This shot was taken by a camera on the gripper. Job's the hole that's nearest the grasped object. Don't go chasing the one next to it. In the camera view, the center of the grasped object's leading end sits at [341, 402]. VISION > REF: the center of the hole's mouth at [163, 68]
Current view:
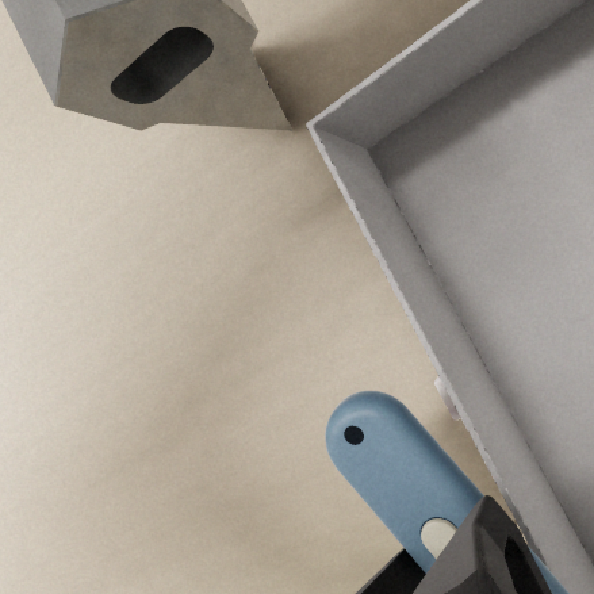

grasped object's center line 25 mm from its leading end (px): [392, 461]
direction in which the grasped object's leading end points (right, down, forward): [-0.66, -0.75, 0.03]
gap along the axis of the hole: 121.2 mm
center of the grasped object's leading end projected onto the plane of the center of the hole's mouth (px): [175, 90]
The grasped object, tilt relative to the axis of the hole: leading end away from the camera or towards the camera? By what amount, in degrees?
2 degrees towards
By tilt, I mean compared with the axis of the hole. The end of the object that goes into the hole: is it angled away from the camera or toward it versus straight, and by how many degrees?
Toward the camera, 2°
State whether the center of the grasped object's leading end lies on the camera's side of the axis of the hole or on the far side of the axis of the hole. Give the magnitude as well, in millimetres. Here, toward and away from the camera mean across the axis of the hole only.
13.6 mm to the far side
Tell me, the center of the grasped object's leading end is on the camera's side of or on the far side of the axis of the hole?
far side
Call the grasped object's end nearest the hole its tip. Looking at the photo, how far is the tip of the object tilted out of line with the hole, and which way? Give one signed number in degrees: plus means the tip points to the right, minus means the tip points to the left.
-12°
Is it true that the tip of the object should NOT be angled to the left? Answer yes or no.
yes
